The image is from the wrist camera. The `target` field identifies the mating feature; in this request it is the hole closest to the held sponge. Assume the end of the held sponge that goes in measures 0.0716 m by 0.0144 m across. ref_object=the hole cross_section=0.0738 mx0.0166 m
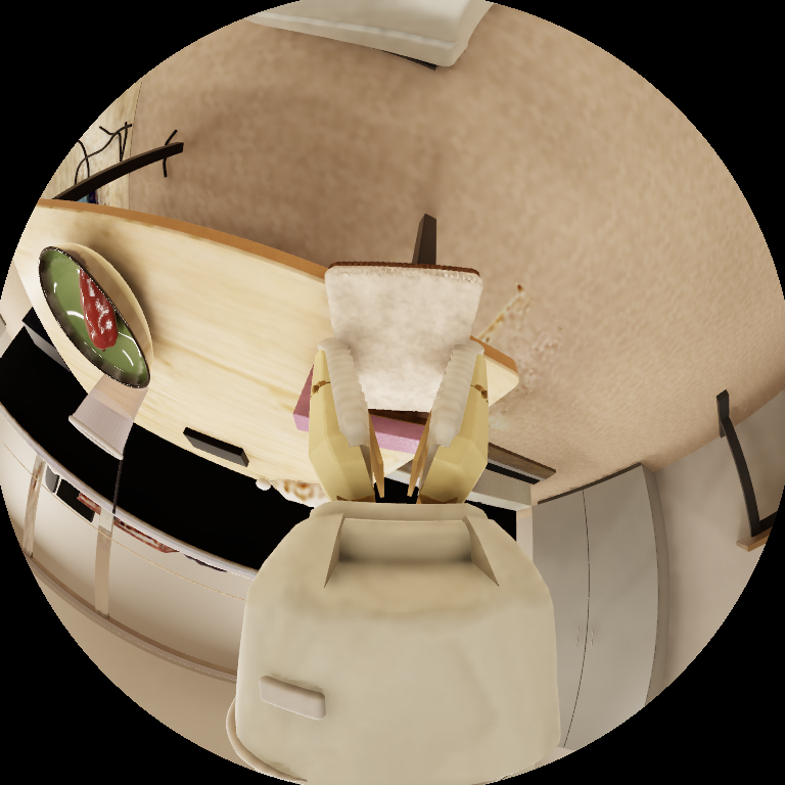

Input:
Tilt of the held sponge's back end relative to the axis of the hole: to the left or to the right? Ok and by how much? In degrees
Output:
7 degrees left

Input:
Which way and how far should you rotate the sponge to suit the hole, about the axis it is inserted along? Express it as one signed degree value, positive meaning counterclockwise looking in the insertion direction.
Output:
-6°

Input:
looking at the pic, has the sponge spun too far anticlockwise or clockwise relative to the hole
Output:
anticlockwise
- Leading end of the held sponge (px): (397, 404)
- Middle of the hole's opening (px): (396, 409)
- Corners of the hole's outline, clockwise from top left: (349, 390), (444, 410), (443, 428), (344, 408)
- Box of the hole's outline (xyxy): [344, 390, 444, 428]
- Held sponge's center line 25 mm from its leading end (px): (398, 381)
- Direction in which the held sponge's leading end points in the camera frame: [-0.01, 0.60, 0.80]
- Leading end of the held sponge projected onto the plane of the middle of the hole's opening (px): (396, 409)
